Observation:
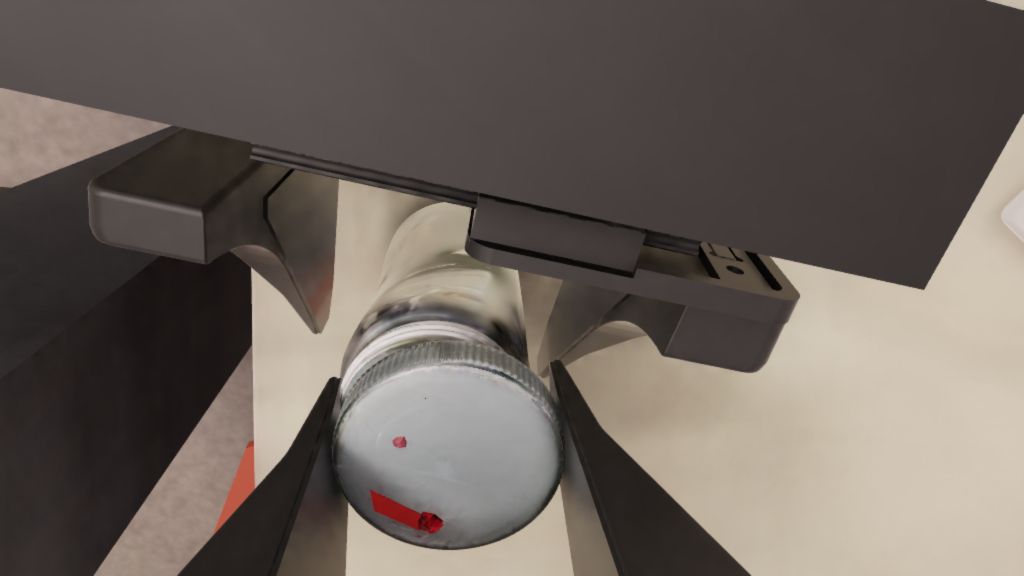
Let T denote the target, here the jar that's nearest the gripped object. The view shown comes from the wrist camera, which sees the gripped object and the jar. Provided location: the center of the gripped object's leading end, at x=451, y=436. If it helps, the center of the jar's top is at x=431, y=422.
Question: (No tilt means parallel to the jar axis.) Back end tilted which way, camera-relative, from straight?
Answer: Away from the camera.

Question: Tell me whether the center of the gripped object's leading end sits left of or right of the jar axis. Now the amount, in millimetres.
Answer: right, 4.9 mm

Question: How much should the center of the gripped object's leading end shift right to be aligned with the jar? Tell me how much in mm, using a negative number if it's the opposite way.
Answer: -4.9

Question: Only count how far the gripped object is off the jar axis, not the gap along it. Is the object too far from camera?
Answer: Yes

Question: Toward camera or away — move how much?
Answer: 0.9 mm toward the camera.

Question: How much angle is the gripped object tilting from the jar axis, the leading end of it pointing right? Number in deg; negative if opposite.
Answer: 0
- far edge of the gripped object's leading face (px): x=441, y=521
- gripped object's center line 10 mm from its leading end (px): x=449, y=463
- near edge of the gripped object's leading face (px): x=462, y=338
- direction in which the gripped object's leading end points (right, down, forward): [-0.03, -0.41, 0.91]
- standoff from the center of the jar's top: 3.8 mm
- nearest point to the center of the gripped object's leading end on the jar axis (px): x=430, y=431
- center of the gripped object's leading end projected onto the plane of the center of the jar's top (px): x=452, y=427
